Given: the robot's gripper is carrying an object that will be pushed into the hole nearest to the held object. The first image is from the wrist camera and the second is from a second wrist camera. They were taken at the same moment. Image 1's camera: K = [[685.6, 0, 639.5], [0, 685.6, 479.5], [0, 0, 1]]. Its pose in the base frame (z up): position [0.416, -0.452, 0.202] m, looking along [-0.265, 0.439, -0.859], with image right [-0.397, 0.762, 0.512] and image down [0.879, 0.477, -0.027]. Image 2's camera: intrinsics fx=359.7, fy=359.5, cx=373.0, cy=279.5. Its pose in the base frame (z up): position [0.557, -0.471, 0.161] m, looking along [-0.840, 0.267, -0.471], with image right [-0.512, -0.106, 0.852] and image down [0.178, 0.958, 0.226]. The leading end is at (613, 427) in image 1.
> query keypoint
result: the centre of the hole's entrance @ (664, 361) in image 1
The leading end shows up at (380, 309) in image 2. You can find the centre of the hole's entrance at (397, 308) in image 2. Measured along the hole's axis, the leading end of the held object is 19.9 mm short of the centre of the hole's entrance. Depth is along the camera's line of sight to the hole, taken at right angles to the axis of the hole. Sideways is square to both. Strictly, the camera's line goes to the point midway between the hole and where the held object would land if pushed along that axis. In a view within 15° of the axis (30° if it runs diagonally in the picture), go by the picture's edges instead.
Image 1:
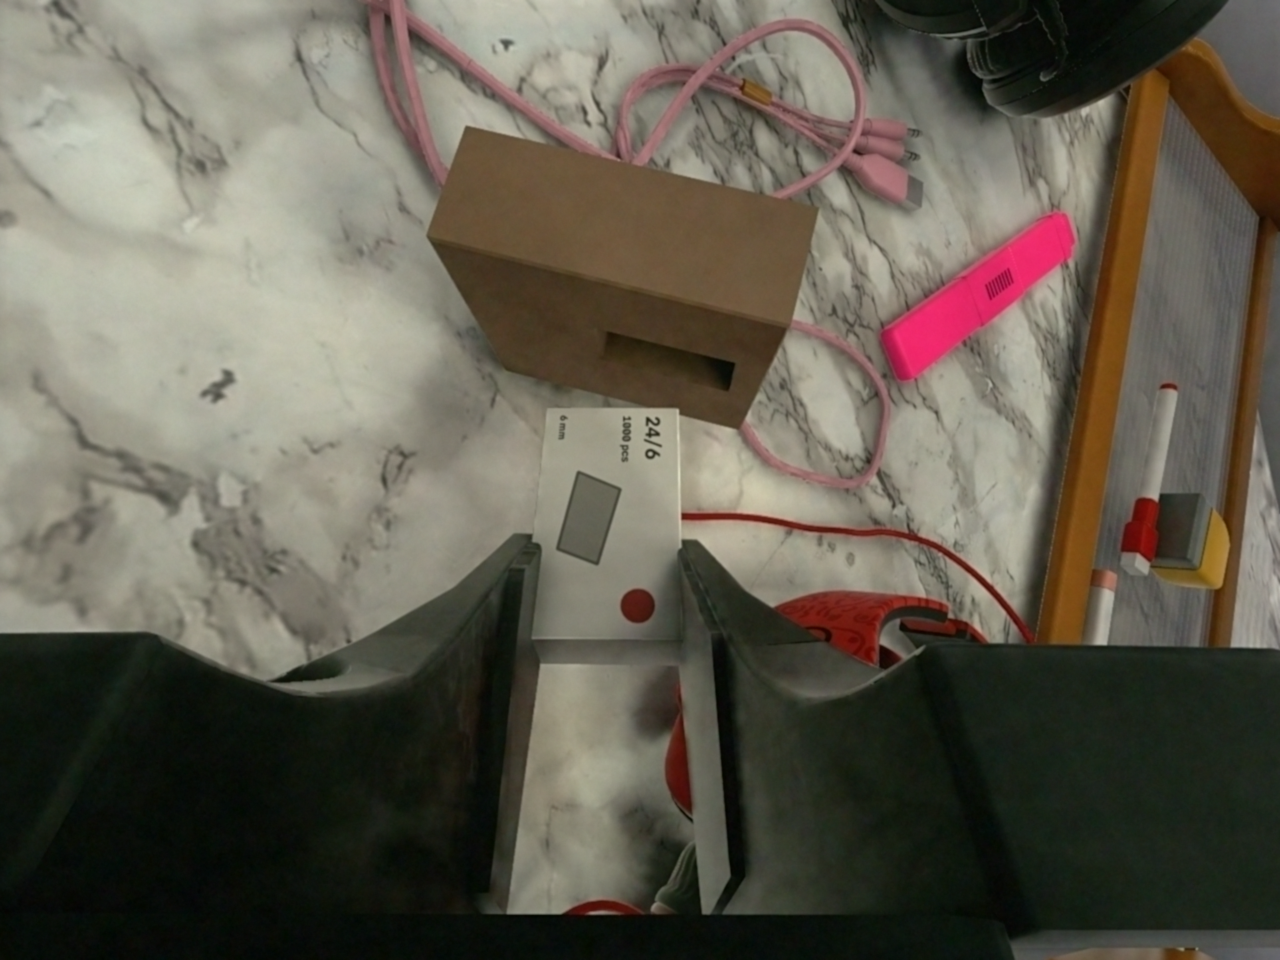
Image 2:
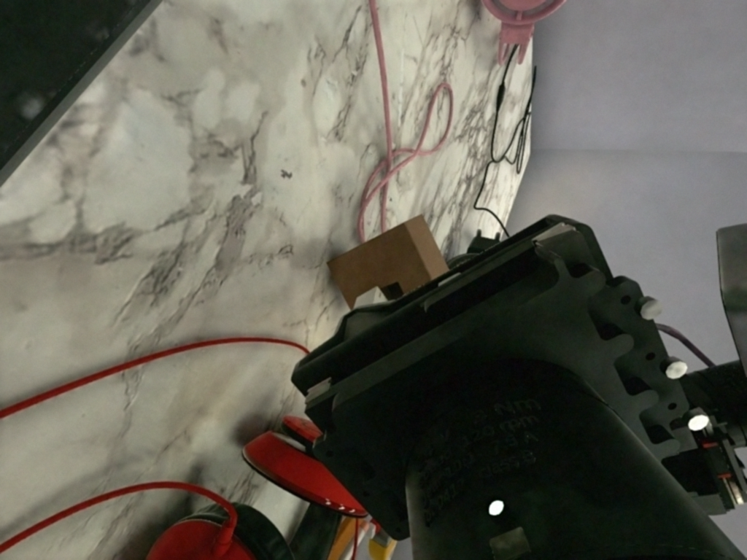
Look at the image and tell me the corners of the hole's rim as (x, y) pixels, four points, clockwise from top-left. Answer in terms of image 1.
(593, 327), (738, 363), (728, 391), (599, 359)

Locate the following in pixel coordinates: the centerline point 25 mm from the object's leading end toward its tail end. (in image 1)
(609, 519)

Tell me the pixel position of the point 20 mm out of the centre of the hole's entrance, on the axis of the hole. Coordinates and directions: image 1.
(643, 437)

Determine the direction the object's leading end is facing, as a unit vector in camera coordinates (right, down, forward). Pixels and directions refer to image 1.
[0.01, -0.85, 0.53]

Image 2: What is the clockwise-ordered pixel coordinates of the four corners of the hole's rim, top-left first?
(375, 290), (397, 281), (420, 326), (397, 333)

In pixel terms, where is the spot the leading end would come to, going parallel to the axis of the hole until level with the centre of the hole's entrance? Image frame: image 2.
(394, 298)

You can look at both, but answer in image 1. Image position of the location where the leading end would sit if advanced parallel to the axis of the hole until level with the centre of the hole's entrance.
(635, 351)

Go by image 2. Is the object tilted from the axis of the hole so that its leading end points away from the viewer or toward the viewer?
Away

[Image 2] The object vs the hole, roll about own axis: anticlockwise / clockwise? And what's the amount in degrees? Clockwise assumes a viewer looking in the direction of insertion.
2° anticlockwise

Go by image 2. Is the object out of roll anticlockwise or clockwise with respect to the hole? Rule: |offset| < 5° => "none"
none

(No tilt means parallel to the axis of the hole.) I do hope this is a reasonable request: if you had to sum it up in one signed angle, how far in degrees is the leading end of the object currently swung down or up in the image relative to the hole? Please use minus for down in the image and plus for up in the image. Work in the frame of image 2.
+19°

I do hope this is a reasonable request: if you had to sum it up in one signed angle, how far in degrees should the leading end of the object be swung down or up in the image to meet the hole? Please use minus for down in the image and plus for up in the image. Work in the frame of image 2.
-19°

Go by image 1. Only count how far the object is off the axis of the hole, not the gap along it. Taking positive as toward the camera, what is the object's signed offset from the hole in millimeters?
+1.1 mm

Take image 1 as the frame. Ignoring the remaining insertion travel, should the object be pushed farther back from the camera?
Yes.
